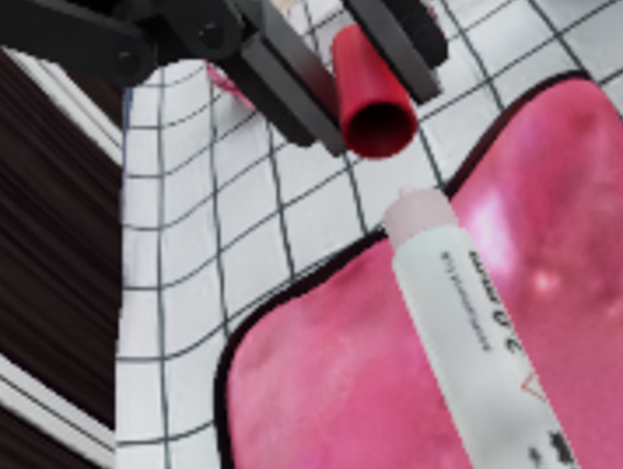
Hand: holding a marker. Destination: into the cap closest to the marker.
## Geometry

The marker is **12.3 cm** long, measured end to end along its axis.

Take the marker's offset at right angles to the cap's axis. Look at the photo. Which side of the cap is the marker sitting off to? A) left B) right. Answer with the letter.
B
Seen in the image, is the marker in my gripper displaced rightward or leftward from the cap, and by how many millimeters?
Rightward, 1.7 mm
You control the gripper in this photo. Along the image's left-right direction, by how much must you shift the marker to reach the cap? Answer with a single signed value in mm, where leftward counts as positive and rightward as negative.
+1.7 mm
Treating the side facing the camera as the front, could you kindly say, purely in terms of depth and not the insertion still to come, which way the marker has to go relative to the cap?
Toward the back
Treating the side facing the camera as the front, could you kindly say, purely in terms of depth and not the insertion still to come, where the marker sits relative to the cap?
In front of it
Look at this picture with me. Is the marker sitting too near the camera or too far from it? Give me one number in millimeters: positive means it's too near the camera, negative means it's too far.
+4.0 mm
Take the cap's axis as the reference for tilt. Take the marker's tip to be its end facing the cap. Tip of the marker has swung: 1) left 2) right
1
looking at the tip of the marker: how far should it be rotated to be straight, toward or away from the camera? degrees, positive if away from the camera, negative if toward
+14°
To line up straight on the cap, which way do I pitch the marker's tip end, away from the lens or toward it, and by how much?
Away from the lens, 14°
